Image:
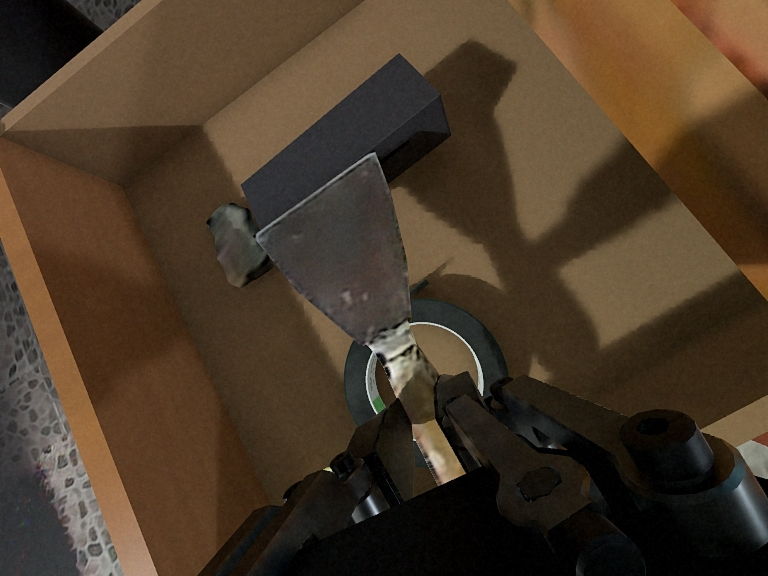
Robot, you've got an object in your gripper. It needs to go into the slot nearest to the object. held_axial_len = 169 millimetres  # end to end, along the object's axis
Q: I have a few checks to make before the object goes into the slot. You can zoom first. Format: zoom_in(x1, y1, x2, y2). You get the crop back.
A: zoom_in(90, 20, 540, 470)
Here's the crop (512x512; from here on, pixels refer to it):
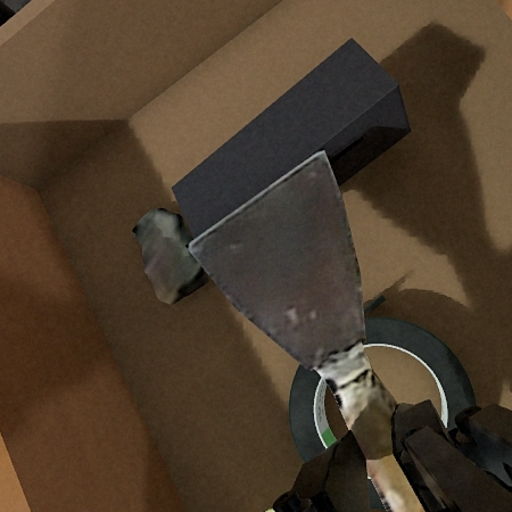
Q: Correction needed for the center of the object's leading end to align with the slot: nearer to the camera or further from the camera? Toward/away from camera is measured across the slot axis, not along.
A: further
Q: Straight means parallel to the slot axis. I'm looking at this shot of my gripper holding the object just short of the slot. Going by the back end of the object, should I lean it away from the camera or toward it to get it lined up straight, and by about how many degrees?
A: Toward the camera, 15°
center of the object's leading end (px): (251, 198)
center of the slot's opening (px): (297, 186)
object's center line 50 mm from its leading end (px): (307, 296)
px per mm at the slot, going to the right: 2.0
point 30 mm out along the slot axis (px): (325, 228)
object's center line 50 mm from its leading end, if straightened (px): (301, 285)
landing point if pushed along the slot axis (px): (242, 182)
